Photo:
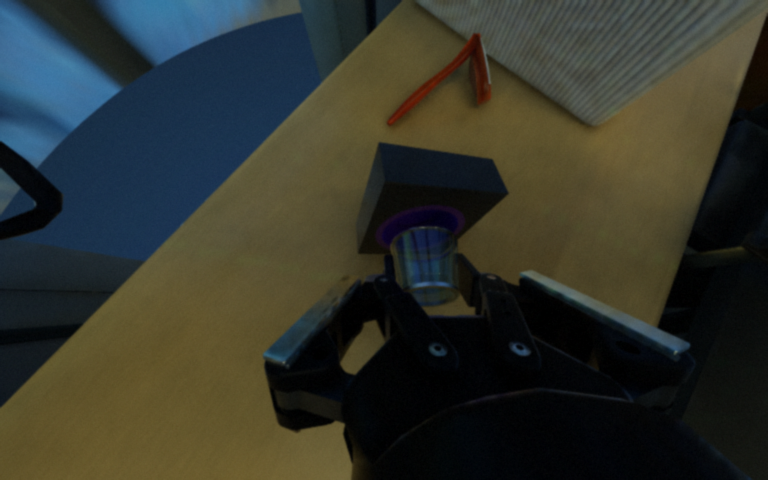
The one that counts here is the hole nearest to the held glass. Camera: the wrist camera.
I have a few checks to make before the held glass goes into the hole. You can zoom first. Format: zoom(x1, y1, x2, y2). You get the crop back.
zoom(330, 170, 490, 330)
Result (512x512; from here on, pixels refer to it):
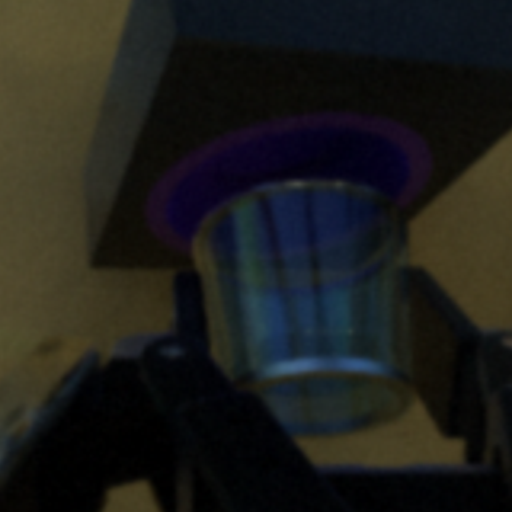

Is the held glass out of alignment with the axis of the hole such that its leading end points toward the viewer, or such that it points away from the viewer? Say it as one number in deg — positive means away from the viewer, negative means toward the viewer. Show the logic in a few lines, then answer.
If it were straight, the held glass would be seen about 65° from end-on
It's seen about 57° from end-on
Its back end leans 65 - 57 = 8° toward the viewer, so its leading end points away from the viewer
Answer: 8

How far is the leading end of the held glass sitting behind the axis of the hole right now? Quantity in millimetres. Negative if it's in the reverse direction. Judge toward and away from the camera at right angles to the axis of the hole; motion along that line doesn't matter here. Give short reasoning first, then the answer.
Leading end at [298, 242], hole at [286, 199]
Gap along the axis ≈ 6.8 mm
Pushed straight in, it lands at [292, 216]
Its miss has a component of 18.1 px away from the viewer
Scale that way ≈ 1.98 px/mm
Offset = 18.1 / 1.98 = 9.1 mm
Answer: 9.1

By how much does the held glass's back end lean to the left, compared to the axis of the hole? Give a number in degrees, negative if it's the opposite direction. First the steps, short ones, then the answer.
Leading end at [298, 242]
30 mm back along its center line: [312, 361]
If it were straight, that would be at [326, 366]
The difference has a component of 12.5 px to the left
At about 4.78 px/mm, that's 12.5 / 4.78 = 2.6 mm
Its back end leans asin(2.6 / 30) = 5° that way, so its leading end points to the right
Answer: 5

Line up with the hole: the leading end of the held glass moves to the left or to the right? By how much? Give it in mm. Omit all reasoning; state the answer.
left, 0.5 mm
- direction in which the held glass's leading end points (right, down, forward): [0.00, -0.82, 0.57]
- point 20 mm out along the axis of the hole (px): [304, 279]
